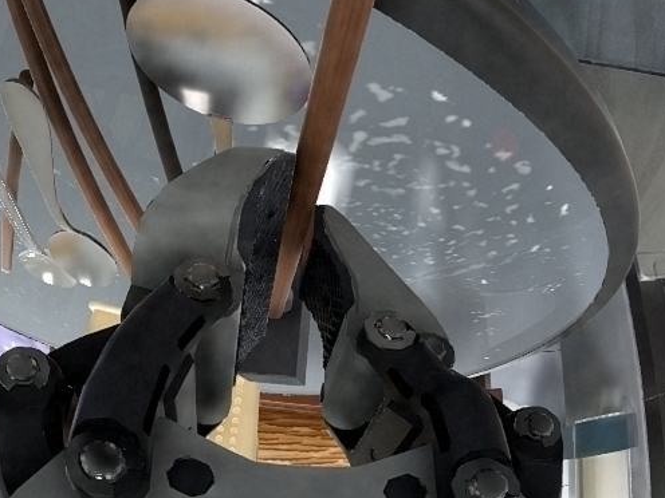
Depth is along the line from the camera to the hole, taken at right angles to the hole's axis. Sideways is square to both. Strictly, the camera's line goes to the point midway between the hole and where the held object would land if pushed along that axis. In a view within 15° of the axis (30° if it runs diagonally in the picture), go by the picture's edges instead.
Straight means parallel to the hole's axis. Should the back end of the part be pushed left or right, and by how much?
Left, 16°
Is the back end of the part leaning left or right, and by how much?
Right, 16°
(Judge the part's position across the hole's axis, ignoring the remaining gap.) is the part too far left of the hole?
yes
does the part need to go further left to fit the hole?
no
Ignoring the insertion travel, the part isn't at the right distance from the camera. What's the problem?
It's too close to the camera.
